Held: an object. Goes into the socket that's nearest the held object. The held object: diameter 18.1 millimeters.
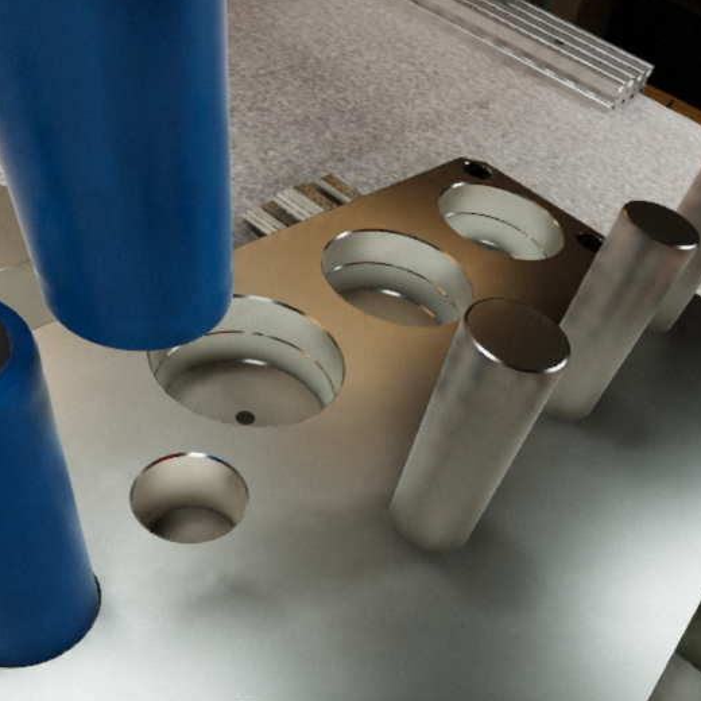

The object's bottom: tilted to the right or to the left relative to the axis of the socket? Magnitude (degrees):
Right, 3.4°
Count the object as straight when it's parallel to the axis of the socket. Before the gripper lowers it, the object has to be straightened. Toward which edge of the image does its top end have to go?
Right
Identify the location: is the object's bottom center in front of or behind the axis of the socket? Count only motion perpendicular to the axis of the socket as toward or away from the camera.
In front
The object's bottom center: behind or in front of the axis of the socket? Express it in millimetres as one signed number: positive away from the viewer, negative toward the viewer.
-10.7
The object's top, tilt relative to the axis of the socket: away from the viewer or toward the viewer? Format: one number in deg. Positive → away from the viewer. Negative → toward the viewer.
-3.0
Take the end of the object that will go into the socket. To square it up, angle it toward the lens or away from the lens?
Toward the lens
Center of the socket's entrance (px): (190, 496)
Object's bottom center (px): (142, 291)
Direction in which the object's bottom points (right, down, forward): [-0.19, 0.54, 0.82]
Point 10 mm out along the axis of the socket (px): (190, 458)
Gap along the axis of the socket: 49.1 mm
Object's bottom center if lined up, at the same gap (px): (184, 234)
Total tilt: 4.5°
